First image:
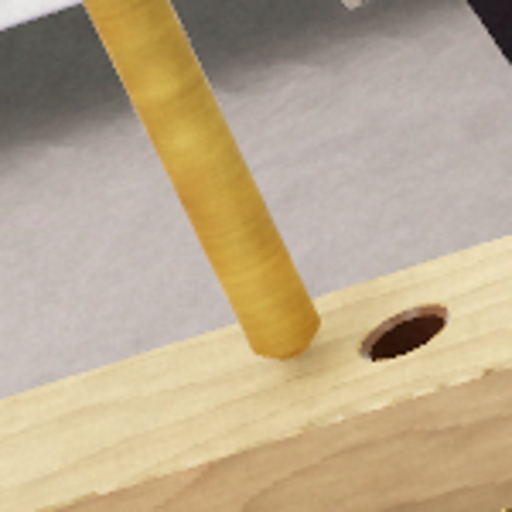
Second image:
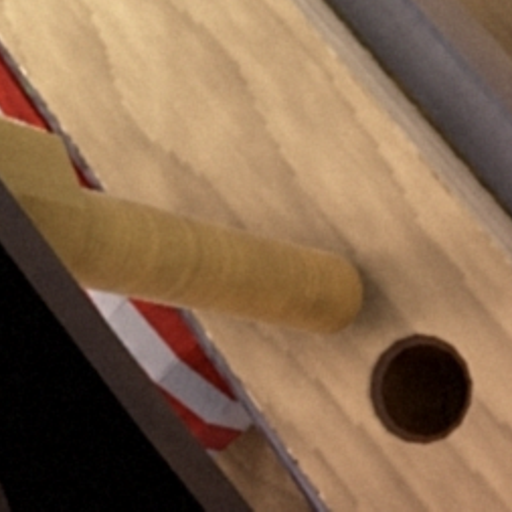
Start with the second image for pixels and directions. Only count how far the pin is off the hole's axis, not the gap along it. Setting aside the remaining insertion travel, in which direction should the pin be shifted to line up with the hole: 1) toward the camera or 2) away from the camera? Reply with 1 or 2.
1

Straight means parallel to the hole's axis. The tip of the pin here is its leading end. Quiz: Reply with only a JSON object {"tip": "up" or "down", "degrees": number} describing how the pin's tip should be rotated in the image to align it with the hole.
{"tip": "down", "degrees": 3.4}

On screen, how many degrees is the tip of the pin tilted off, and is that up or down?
3.4°, up

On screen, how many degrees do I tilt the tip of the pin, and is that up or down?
3.4°, down

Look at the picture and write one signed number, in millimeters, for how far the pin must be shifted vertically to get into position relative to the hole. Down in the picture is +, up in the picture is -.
+4.3 mm

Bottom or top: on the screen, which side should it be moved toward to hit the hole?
bottom
